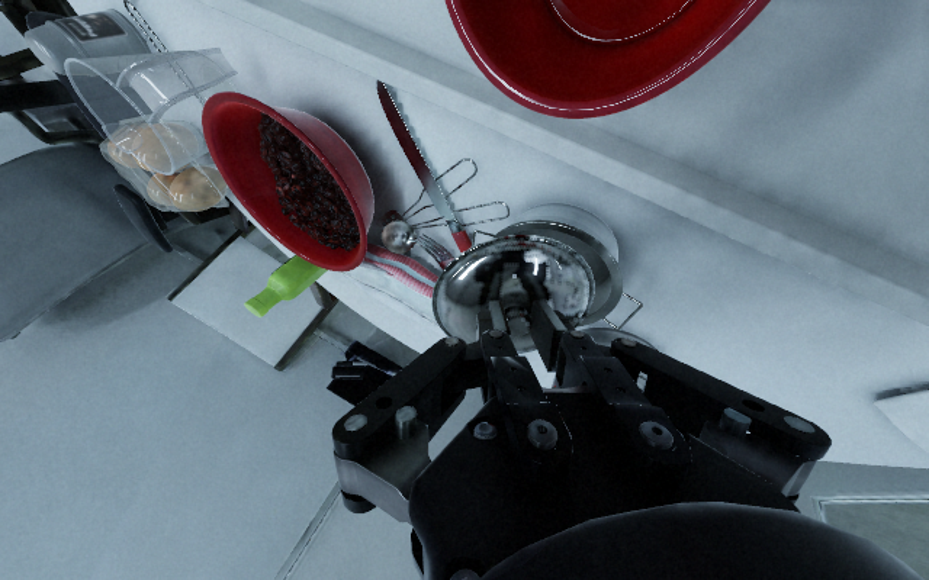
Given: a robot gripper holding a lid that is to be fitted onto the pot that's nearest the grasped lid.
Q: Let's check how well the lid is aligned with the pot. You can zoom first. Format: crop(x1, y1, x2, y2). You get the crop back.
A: crop(360, 70, 680, 390)
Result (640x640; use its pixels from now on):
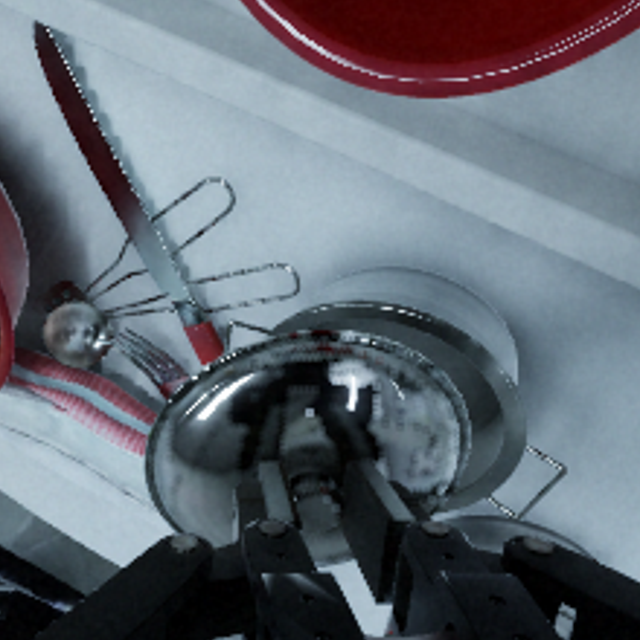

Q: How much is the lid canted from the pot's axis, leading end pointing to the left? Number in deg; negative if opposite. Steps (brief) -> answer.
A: Leading end at [304, 466]
10 mm back along its center line: [308, 490]
If it were straight, that would be at [292, 490]
The difference has a component of 14.8 px to the right
At about 3.53 px/mm, that's 14.8 / 3.53 = 4.2 mm
Its back end leans asin(4.2 / 10) = 25° that way, so its leading end points to the left
=> 25

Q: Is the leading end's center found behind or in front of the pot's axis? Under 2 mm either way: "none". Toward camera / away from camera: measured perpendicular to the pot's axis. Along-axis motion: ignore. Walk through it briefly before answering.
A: Leading end at [304, 466], pot at [371, 423]
Gap along the axis ≈ 45.8 mm
Pushed straight on, it lands at [348, 374]
Its miss has a component of 37.5 px toward the viewer
Scale that way ≈ 2.09 px/mm
Offset = 37.5 / 2.09 = 17.9 mm
=> In front

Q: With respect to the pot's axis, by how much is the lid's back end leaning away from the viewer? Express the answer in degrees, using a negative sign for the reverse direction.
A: -11

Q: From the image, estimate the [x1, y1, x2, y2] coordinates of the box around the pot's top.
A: [245, 304, 526, 516]

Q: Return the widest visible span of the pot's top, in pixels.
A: 289 px

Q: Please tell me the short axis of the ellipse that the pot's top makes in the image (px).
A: 202 px

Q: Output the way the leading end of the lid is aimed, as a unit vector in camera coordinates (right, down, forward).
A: [-0.01, -0.65, 0.76]

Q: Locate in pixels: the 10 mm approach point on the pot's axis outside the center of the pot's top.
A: [364, 442]

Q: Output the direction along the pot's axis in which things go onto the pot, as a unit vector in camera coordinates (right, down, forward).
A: [0.43, -0.67, 0.60]
